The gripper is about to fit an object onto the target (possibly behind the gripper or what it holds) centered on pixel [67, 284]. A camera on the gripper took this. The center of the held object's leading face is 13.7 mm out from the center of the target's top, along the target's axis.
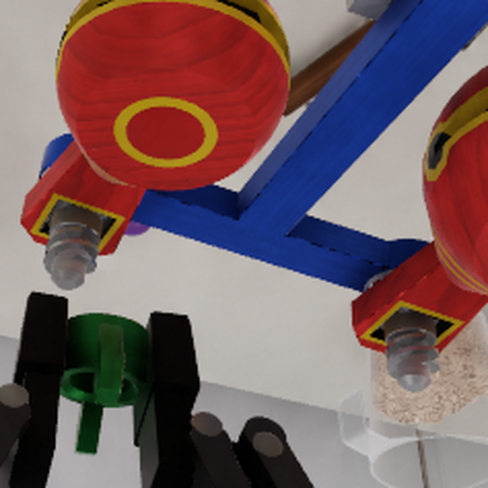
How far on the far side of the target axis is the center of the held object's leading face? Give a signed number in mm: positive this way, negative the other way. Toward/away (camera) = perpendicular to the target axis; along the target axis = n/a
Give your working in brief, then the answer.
Leading end at (104, 334), target at (67, 284)
Gap along the axis ≈ 13.7 mm
Pushed straight on, it lands at (110, 274)
Its miss has a component of 15.2 px toward the camera
Scale that way ≈ 2.8 px/mm
Offset = 15.2 / 2.8 = 5.4 mm
=> -5.4
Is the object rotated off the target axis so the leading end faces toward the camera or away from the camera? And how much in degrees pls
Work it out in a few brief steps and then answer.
Leading end at (104, 334)
10 mm back along its center line: (99, 383)
If it were straight, that would be at (100, 381)
The difference has a component of 1.7 px away from the camera
At about 2.6 px/mm, that's 1.7 / 2.6 = 0.7 mm
Its tail end leans asin(0.7 / 10) = 4° that way, so its leading end points toward the camera
=> 4° toward
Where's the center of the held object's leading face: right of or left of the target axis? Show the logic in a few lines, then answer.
Leading end at (104, 334), target at (67, 284)
Gap along the axis ≈ 13.7 mm
Pushed straight on, it lands at (110, 274)
Its miss has a component of 42.1 px right
Scale that way ≈ 5.01 px/mm
Offset = 42.1 / 5.01 = 8.4 mm
=> Right
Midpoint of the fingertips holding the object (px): (101, 343)
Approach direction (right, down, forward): [0.11, -0.78, 0.61]
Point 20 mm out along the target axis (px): (55, 372)
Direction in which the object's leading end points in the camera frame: [0.12, -0.82, 0.56]
